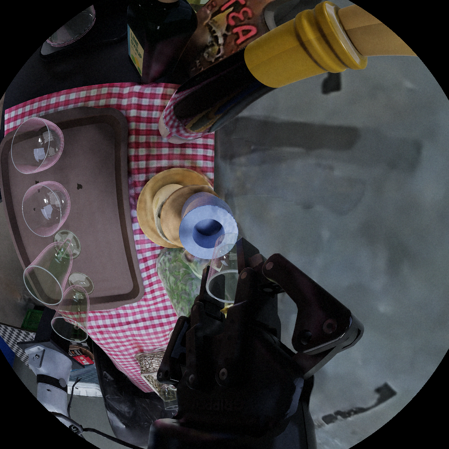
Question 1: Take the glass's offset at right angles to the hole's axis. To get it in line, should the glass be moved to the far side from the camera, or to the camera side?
To the camera side, 3 mm.

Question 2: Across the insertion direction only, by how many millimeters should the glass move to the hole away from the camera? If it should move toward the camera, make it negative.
-3 mm

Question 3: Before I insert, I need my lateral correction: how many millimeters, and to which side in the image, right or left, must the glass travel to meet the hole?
21 mm, left

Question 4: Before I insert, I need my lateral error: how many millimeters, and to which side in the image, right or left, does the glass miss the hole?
21 mm, right

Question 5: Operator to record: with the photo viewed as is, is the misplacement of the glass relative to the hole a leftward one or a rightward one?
Rightward

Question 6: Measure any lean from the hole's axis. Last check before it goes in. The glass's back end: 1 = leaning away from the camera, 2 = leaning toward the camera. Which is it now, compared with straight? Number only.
1

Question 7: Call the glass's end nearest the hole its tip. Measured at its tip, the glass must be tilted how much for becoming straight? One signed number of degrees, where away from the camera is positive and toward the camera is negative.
+7°

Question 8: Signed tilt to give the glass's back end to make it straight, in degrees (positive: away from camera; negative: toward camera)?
-7°

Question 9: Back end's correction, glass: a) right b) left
a

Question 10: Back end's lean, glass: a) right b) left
b
